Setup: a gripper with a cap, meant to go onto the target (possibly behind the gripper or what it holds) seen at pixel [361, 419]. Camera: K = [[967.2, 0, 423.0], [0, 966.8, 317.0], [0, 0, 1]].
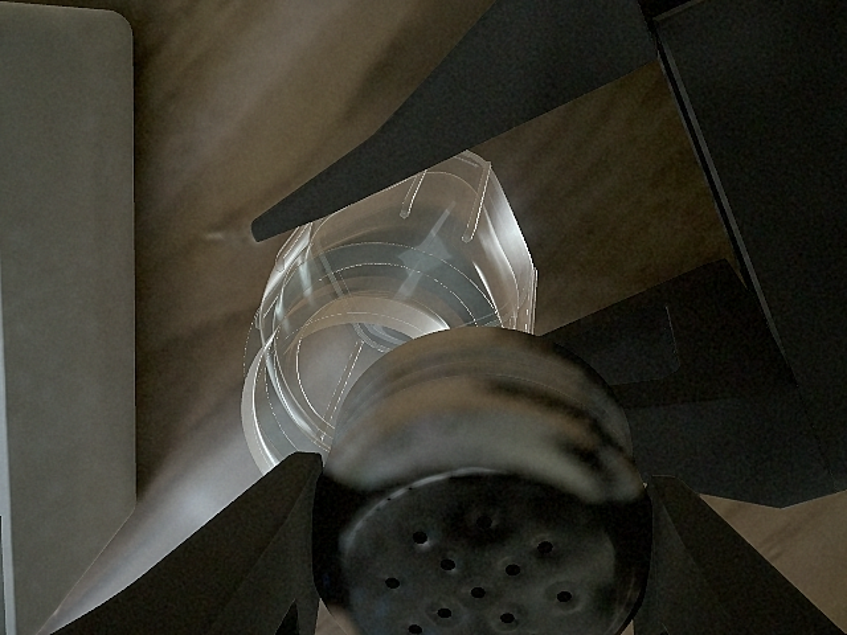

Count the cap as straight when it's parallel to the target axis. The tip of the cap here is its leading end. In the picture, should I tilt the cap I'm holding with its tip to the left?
No
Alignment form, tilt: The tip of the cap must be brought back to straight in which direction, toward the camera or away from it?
The tip must be brought back 11° away from the camera.
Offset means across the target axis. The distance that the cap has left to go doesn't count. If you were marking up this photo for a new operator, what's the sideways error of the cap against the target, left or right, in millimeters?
Right, 15 mm
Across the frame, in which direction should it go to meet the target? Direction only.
left
